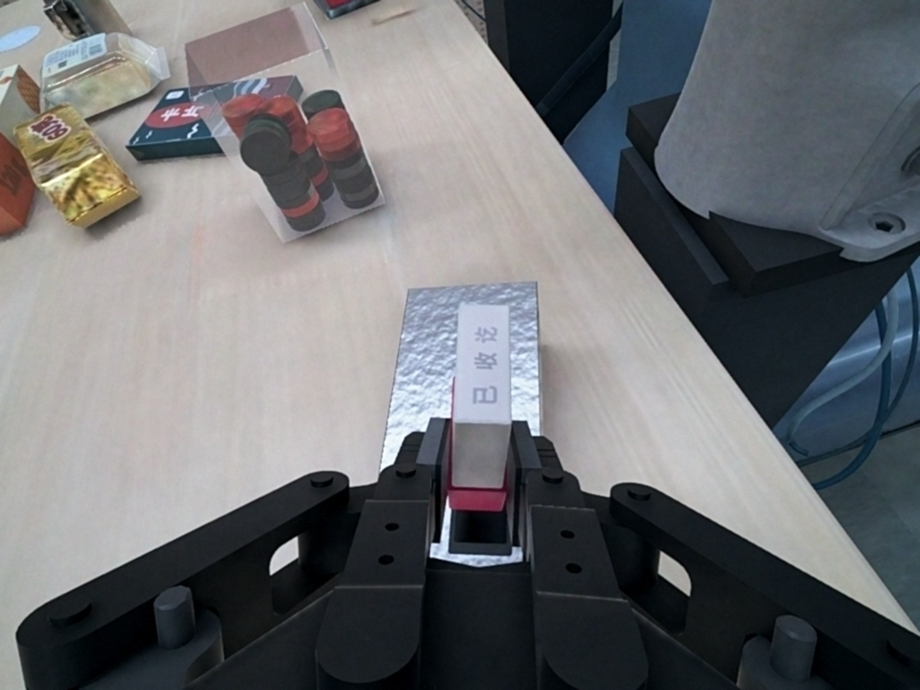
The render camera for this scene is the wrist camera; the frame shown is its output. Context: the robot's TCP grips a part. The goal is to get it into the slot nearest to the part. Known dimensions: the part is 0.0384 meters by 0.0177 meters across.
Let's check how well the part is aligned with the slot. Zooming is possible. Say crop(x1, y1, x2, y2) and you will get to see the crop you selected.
crop(330, 360, 640, 670)
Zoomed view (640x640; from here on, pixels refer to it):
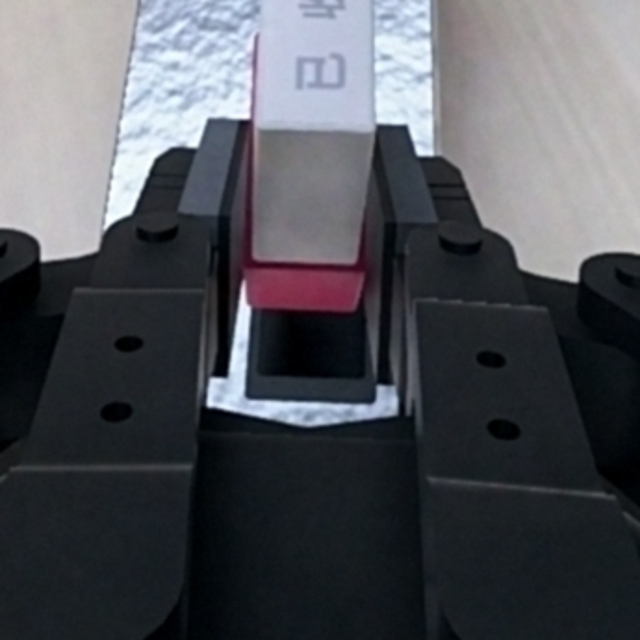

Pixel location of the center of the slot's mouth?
[315, 263]

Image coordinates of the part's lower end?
[303, 194]

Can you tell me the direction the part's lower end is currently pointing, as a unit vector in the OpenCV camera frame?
[0.00, 0.54, 0.84]

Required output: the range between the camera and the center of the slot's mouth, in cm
19.6 cm

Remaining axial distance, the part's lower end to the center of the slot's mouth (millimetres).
22 mm

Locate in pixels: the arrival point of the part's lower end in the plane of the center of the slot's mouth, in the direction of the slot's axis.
[319, 237]

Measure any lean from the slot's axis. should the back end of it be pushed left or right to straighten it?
left

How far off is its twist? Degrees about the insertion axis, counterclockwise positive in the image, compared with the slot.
+2

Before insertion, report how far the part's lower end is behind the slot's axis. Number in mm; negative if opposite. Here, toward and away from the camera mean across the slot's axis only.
+4

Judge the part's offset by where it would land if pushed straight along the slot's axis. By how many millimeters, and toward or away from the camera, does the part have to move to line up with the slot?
4 mm toward the camera.

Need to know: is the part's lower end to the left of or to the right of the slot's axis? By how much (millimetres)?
right, 3 mm

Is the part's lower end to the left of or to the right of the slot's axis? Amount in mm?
right, 3 mm

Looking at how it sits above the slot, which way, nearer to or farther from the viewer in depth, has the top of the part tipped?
Toward the viewer

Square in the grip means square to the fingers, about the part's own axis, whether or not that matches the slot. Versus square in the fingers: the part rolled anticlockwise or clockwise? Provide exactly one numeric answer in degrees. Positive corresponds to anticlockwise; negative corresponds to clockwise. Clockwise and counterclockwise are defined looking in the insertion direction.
0

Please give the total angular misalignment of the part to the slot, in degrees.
10°
